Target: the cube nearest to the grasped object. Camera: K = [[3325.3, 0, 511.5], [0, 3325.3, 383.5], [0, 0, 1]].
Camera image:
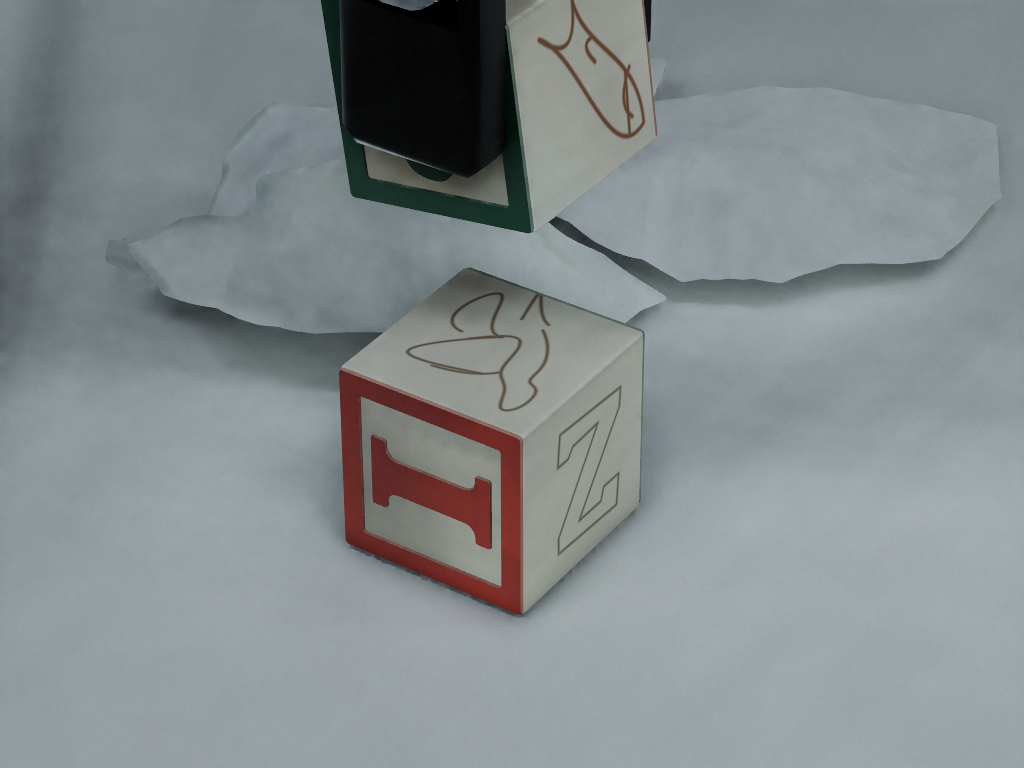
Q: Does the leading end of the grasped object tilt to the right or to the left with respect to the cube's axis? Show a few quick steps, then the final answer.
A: Leading end at [505, 167]
10 mm back along its center line: [496, 99]
If it were straight, that would be at [505, 102]
The difference has a component of 8.4 px to the left
At about 7.57 px/mm, that's 8.4 / 7.57 = 1.1 mm
Its tail end leans asin(1.1 / 10) = 6° that way, so its leading end points to the right
Final answer: Right

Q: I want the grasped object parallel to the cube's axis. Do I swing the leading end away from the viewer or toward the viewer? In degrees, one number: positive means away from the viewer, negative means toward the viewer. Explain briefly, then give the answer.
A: If it were straight, the grasped object would be seen about 59° from end-on
It's seen about 64° from end-on
Its tail end leans 64 - 59 = 5° away from the viewer, so its leading end points toward the viewer
Final answer: +5

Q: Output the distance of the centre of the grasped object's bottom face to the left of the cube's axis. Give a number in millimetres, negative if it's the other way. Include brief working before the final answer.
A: Leading end at [505, 167], cube at [492, 348]
Gap along the axis ≈ 21.6 mm
Pushed straight on, it lands at [506, 302]
Its miss has a component of 13.5 px to the right
Scale that way ≈ 7.35 px/mm
Offset = 13.5 / 7.35 = 1.8 mm
Final answer: -1.8

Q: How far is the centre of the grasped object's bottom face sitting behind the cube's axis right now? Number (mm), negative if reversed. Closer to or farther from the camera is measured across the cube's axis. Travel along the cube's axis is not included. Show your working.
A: Leading end at [505, 167], cube at [492, 348]
Gap along the axis ≈ 21.6 mm
Pushed straight on, it lands at [506, 302]
Its miss has a component of 45.6 px away from the viewer
Scale that way ≈ 4.07 px/mm
Offset = 45.6 / 4.07 = 11.2 mm
Final answer: +11.2

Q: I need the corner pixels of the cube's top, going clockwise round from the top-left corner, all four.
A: [335, 367], [466, 263], [647, 329], [521, 439]

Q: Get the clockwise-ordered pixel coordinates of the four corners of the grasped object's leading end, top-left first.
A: [349, 197], [479, 104], [659, 137], [533, 236]

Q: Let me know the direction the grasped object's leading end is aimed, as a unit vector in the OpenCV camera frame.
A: [0.11, 0.86, 0.49]

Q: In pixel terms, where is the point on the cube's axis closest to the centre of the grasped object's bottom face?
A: [491, 211]
